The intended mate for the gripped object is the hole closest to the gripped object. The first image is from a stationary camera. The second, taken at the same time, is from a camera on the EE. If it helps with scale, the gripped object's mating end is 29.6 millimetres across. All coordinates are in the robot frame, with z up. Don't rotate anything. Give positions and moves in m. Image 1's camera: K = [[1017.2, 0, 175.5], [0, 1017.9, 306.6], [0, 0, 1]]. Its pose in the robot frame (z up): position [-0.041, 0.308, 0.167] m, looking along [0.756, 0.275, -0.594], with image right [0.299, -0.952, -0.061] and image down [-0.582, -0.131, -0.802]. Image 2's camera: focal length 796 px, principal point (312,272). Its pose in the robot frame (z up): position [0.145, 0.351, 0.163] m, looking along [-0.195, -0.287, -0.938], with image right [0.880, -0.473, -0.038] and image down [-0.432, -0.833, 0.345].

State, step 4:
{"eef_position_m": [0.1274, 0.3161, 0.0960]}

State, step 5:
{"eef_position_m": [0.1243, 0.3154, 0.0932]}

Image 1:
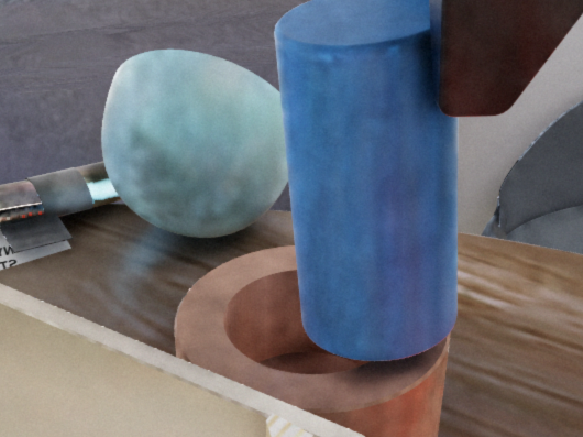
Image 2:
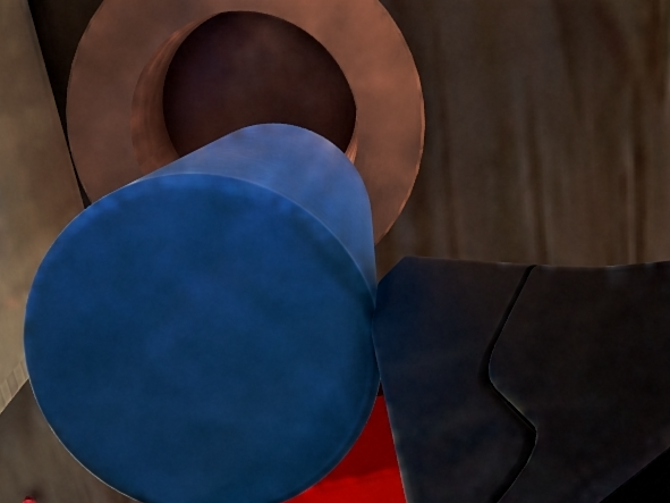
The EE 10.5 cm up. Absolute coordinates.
[0.1243, 0.3154, 0.1982]

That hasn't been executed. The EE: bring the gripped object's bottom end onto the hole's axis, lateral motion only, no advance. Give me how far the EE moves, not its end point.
[0.0018, 0.0137, 0.0000]

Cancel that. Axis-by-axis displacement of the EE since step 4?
[-0.0031, -0.0007, -0.0028]

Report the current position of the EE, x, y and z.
[0.1243, 0.3154, 0.0932]
